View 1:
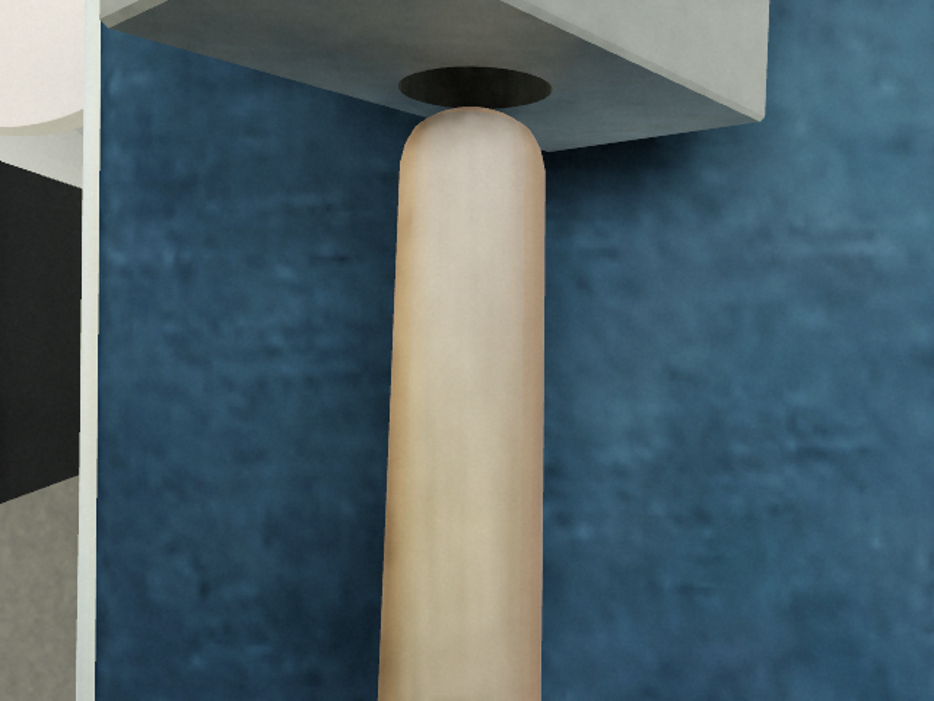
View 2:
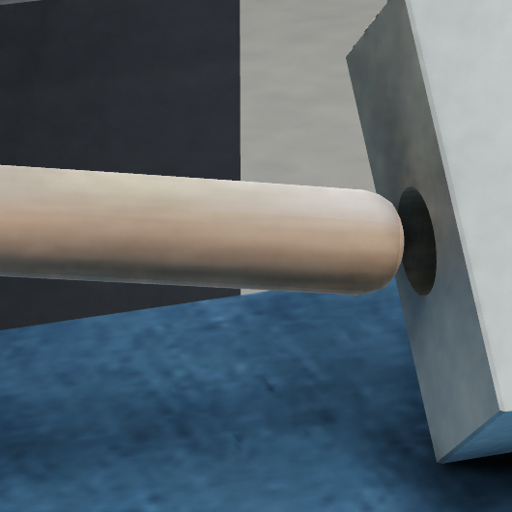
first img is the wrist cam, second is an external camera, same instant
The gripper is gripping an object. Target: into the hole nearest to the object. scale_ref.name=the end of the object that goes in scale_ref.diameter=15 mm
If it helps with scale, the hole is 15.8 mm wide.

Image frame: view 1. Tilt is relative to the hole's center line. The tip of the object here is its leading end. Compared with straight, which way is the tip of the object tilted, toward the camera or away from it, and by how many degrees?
Away from the camera, 11°

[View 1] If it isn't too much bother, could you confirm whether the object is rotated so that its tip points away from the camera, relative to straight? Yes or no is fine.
Yes

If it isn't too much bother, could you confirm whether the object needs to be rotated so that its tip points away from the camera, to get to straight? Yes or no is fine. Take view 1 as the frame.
No
